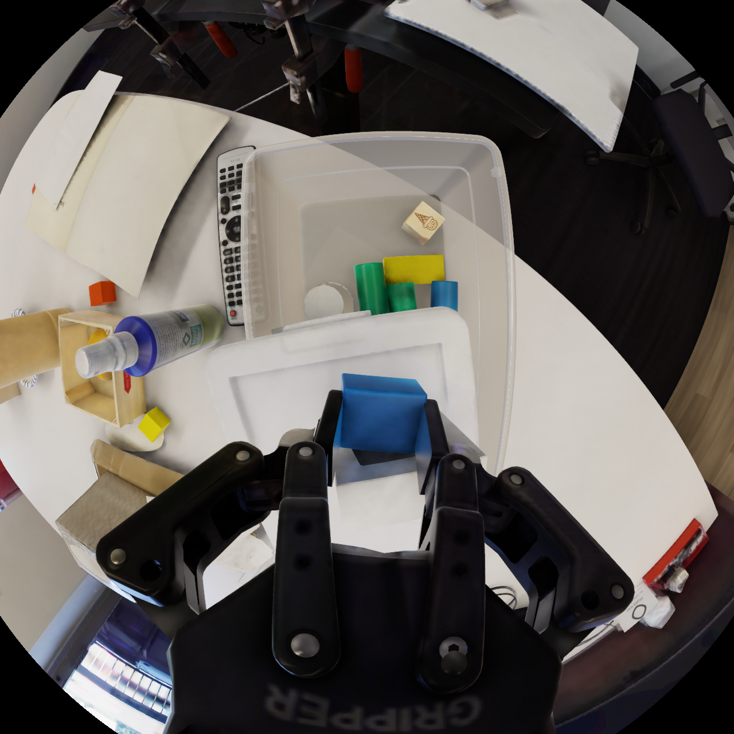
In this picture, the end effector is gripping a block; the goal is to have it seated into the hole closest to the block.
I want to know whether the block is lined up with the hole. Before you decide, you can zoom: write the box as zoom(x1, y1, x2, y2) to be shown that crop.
zoom(270, 330, 490, 550)
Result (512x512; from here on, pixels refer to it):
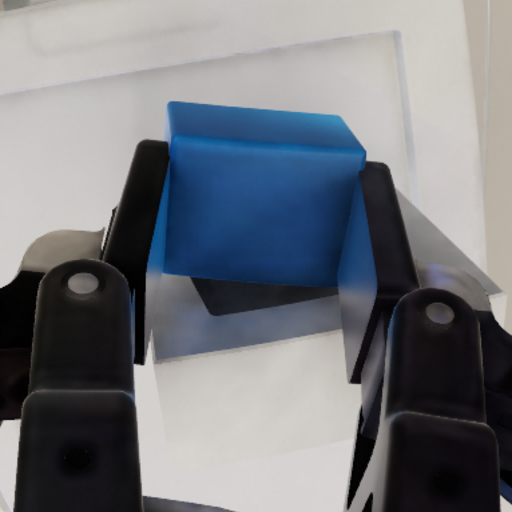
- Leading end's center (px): (244, 260)
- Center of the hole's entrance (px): (286, 280)
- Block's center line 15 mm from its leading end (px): (253, 194)
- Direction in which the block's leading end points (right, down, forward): [-0.10, 0.94, 0.34]
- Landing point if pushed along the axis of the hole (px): (246, 281)
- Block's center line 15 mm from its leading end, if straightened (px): (238, 191)
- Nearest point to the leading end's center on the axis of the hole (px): (285, 258)

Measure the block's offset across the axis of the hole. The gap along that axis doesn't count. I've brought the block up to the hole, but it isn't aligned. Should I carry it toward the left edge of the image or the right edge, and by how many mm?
The right edge, 8 mm

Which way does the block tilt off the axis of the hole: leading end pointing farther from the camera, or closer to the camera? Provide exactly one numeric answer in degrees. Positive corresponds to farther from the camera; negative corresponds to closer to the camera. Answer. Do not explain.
5

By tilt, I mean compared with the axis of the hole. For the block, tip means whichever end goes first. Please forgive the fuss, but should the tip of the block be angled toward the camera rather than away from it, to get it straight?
Yes

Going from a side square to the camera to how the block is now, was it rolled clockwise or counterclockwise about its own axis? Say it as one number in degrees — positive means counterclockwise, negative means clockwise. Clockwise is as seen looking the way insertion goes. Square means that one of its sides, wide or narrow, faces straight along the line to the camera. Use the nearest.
6

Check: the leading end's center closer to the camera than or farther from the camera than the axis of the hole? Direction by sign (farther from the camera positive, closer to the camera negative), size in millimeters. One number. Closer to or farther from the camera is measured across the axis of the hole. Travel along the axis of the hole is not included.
1

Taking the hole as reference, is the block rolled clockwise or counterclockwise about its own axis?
Clockwise

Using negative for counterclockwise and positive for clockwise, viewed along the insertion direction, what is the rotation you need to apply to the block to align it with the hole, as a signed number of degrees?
-9°
